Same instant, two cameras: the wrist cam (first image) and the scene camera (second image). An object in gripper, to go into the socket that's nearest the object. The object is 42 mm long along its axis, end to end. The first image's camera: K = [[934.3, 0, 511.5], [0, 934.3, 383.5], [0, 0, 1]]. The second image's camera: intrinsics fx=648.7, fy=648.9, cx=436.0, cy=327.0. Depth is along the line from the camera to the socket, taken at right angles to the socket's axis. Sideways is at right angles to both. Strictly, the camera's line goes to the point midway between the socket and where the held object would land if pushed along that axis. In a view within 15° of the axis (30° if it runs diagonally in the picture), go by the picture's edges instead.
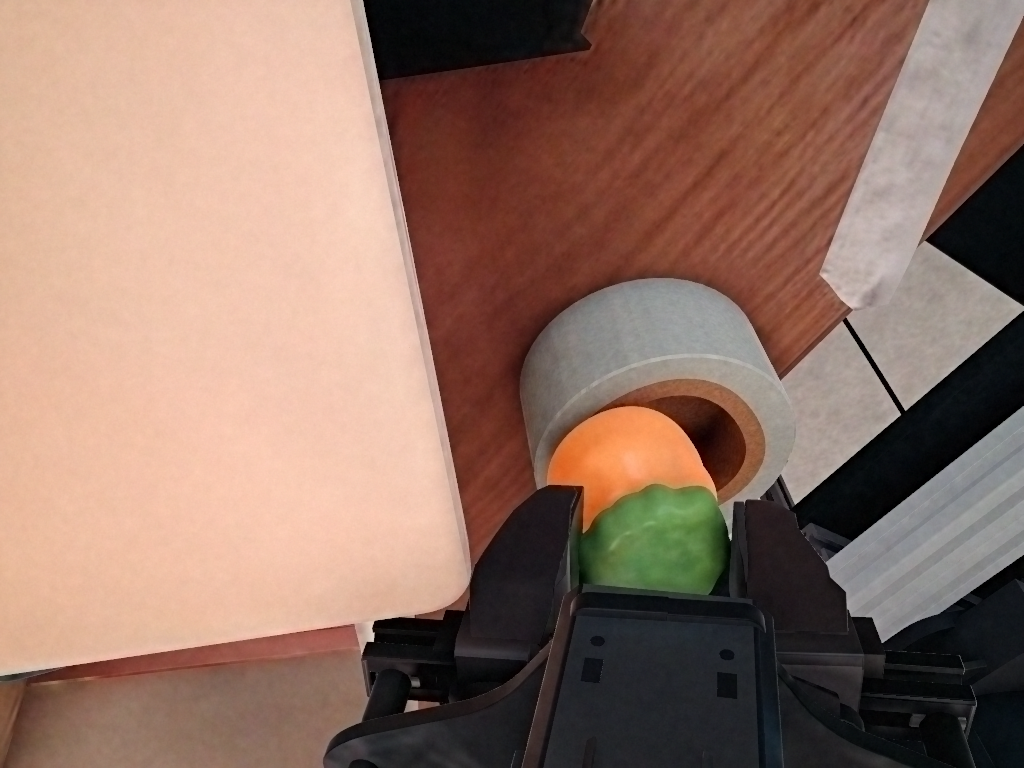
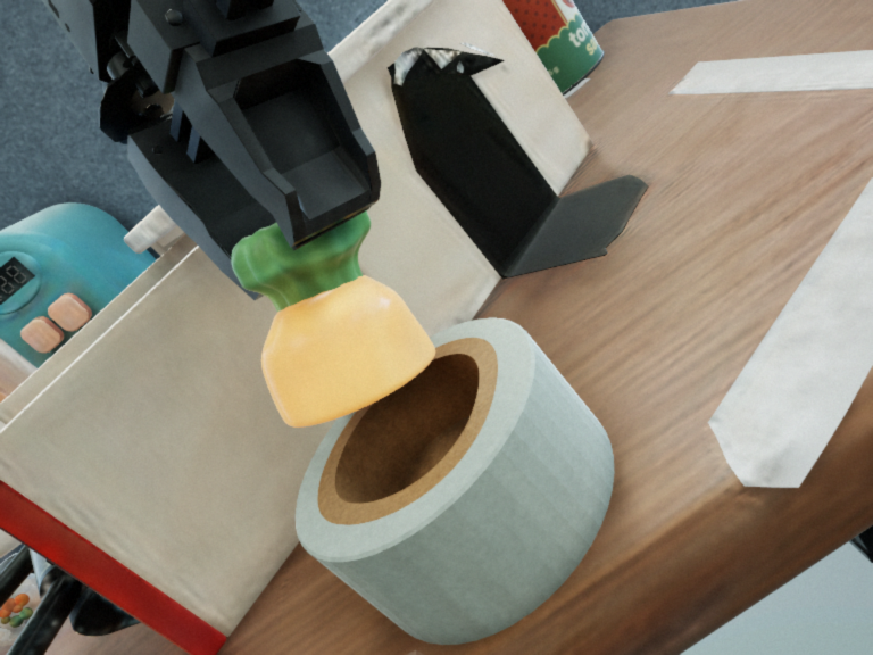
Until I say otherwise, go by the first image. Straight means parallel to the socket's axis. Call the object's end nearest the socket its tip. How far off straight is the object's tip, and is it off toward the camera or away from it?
20.7°, away from the camera

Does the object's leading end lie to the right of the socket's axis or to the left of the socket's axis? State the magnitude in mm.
left, 10.8 mm

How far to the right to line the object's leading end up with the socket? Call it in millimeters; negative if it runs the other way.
10.8

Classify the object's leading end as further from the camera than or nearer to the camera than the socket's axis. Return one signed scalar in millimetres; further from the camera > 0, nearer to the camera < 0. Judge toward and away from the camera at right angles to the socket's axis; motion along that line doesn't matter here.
-6.1

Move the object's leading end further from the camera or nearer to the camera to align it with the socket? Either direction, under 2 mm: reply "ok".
further
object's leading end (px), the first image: [626, 479]
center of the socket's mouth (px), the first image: [665, 458]
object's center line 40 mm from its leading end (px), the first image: [658, 565]
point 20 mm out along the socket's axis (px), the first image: [686, 518]
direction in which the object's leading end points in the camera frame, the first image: [-0.04, -0.34, 0.94]
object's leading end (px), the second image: [364, 387]
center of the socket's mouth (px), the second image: [406, 424]
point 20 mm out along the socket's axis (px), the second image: [346, 363]
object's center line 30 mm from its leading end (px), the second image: [308, 271]
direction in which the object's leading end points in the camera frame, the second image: [0.41, 0.90, 0.17]
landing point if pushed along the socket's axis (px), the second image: [386, 410]
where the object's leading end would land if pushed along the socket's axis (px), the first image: [619, 455]

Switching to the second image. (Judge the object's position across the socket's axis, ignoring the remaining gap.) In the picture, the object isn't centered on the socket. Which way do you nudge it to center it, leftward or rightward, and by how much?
Rightward, 1.0 mm
